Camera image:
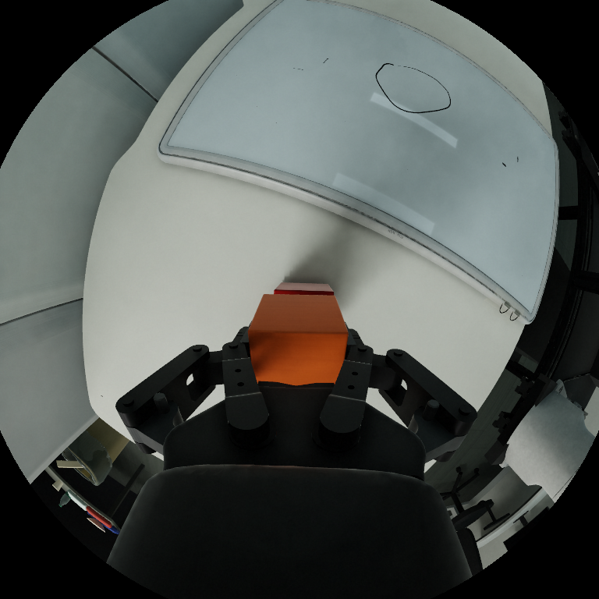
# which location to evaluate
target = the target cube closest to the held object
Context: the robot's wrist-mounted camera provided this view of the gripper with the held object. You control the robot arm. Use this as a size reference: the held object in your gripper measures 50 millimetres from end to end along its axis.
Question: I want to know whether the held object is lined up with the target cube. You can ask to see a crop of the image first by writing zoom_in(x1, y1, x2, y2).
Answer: zoom_in(220, 260, 360, 400)
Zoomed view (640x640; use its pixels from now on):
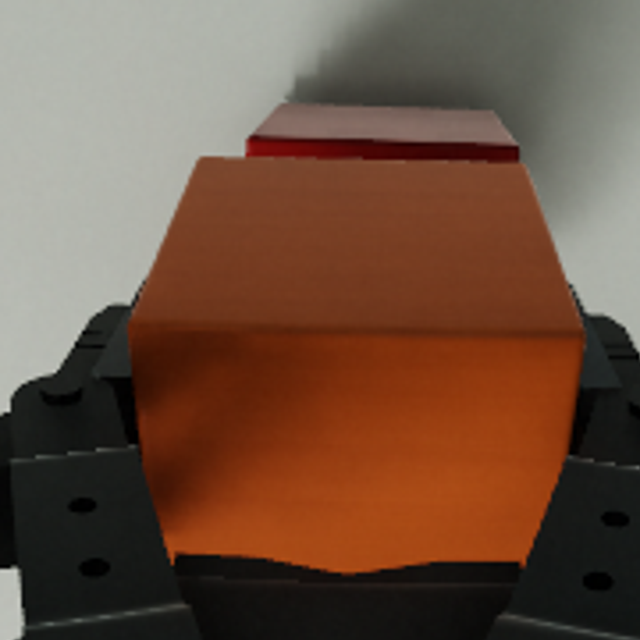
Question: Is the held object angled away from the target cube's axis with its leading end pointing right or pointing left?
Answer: left
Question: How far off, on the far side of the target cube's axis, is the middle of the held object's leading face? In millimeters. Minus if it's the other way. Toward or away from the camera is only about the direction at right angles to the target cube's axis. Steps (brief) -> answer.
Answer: Leading end at [359, 301], target cube at [378, 274]
Gap along the axis ≈ 25.8 mm
Pushed straight on, it lands at [364, 258]
Its miss has a component of 14.6 px to the near side
Scale that way ≈ 5.21 px/mm
Offset = 14.6 / 5.21 = 2.8 mm
Final answer: -2.8
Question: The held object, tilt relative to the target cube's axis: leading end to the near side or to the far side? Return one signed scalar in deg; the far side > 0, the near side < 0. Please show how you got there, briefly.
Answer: If it were straight, the held object would be seen about 18° from end-on
It's seen about 30° from end-on
Its rear end leans 30 - 18 = 12° to the far side, so its leading end points to the near side
Final answer: -12
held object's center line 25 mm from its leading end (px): [356, 390]
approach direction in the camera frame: [0.03, -0.20, 0.98]
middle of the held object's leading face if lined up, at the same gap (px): [375, 319]
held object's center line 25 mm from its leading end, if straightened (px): [352, 358]
